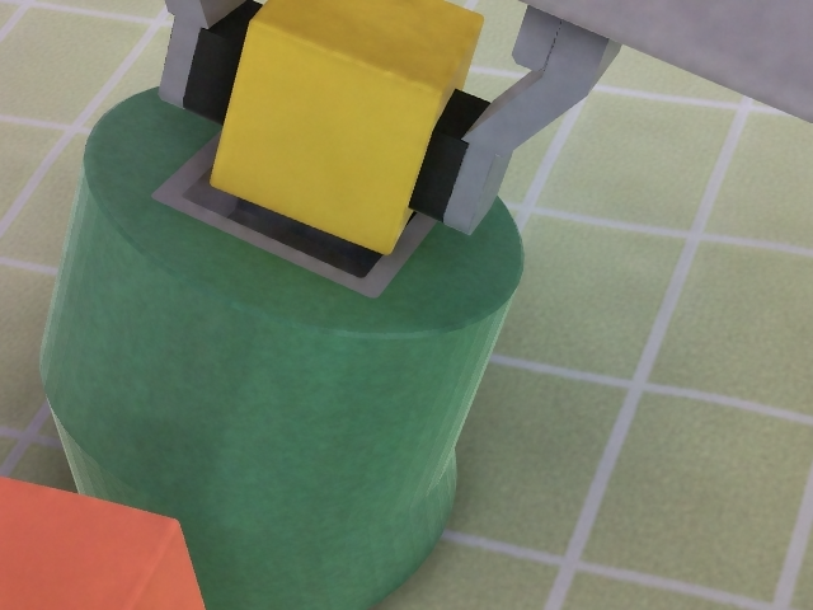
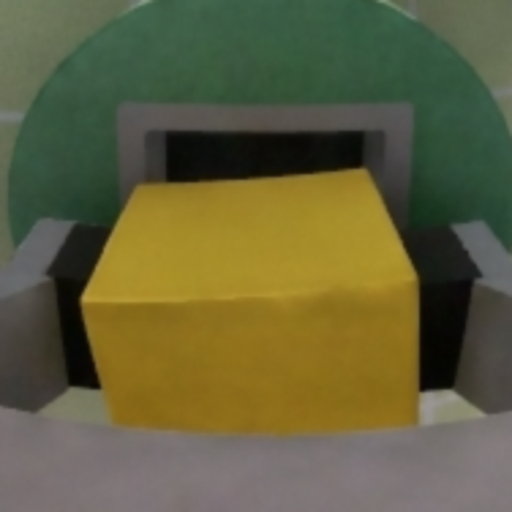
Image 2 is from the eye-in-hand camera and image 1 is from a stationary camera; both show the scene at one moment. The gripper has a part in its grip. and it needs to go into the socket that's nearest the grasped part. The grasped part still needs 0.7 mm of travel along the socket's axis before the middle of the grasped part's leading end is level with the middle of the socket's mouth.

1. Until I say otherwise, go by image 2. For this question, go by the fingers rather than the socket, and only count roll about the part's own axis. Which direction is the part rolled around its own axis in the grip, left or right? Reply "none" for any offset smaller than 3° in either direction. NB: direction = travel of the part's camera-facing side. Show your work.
Across its leading end, its midline runs from (150, 279) to (373, 264)
Square in the fingers, that would run from (149, 270) to (372, 274)
So it's rolled about 6° left
Answer: Left
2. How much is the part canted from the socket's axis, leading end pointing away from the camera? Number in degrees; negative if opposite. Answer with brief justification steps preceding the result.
Leading end at (261, 276)
30 mm back along its center line: (258, 403)
If it were straight, that would be at (259, 404)
The difference has a component of 1.2 px towards the camera
At about 5.86 px/mm, that's 1.2 / 5.86 = 0.2 mm
Its back end leans asin(0.2 / 30) = 0° that way
Answer: 0
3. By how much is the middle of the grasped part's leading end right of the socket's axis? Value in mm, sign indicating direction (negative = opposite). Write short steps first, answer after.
Leading end at (261, 276), socket at (263, 239)
Gap along the axis ≈ 0.7 mm
Pushed straight in, it lands at (261, 274)
Its miss has a component of 2.6 px left
Scale that way ≈ 6.67 px/mm
Offset = 2.6 / 6.67 = 0.4 mm
Answer: -0.4
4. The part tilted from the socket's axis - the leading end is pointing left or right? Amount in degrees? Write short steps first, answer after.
Leading end at (261, 276)
30 mm back along its center line: (258, 403)
If it were straight, that would be at (259, 404)
The difference has a component of 0.9 px left
At about 9.07 px/mm, that's 0.9 / 9.07 = 0.1 mm
Its back end leans asin(0.1 / 30) = 0° that way
Answer: 0°
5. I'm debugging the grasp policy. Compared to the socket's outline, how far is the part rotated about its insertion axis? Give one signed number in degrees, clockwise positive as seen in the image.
-5°
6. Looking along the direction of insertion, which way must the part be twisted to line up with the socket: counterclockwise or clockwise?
clockwise
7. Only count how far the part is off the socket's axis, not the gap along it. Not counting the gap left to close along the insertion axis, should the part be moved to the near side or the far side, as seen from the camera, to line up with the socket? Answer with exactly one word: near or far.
near
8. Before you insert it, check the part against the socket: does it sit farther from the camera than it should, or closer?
Farther
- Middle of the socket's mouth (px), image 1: (310, 195)
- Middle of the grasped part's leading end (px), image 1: (326, 178)
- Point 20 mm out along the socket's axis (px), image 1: (339, 99)
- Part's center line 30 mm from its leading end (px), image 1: (371, 34)
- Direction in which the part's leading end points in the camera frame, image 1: [-0.28, 0.79, 0.55]
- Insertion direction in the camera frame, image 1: [-0.28, 0.79, 0.54]
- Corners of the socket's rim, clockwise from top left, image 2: (143, 128), (387, 129), (373, 327), (152, 326)
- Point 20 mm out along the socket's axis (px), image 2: (263, 313)
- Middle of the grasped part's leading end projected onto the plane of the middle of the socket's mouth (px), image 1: (325, 181)
